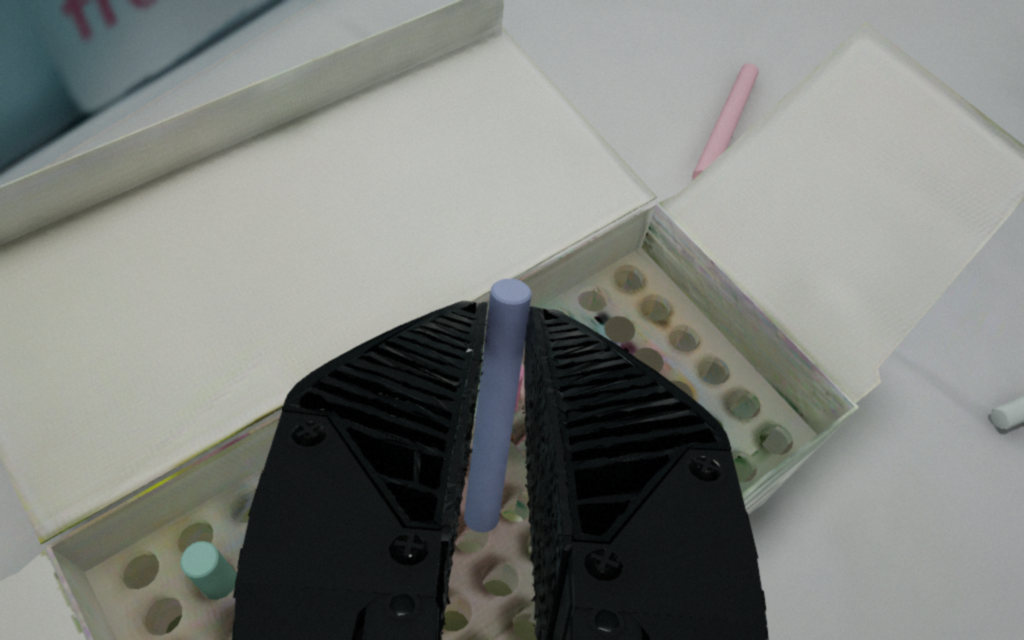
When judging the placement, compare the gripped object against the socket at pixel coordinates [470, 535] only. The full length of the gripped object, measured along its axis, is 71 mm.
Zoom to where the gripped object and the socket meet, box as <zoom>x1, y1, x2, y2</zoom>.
<zoom>390, 420, 560, 590</zoom>
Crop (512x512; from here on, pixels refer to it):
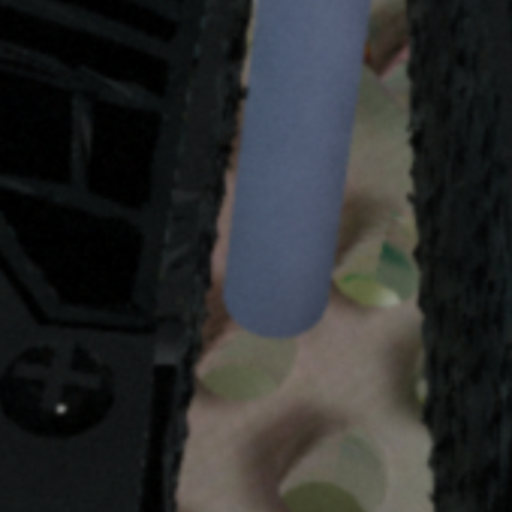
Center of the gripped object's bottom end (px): (275, 294)
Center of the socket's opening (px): (243, 346)
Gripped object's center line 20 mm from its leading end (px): (296, 132)
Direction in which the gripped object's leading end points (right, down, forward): [-0.10, 0.77, 0.63]
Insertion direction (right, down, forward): [-0.08, 0.51, 0.85]
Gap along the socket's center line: 2.2 mm
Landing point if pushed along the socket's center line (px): (274, 303)
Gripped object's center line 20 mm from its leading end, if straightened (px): (287, 210)

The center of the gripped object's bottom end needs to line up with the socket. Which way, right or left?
Left

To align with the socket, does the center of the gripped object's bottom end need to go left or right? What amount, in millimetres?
2.1 mm left

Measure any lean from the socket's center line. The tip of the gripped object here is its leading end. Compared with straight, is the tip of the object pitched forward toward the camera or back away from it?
The tip is pitched forward toward the camera.

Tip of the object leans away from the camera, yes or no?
No

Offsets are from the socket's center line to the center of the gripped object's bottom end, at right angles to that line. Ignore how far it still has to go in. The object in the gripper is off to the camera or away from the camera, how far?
Away from the camera, 3.9 mm.

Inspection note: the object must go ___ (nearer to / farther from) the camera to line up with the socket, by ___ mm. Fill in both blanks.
Nearer to, 3.9 mm
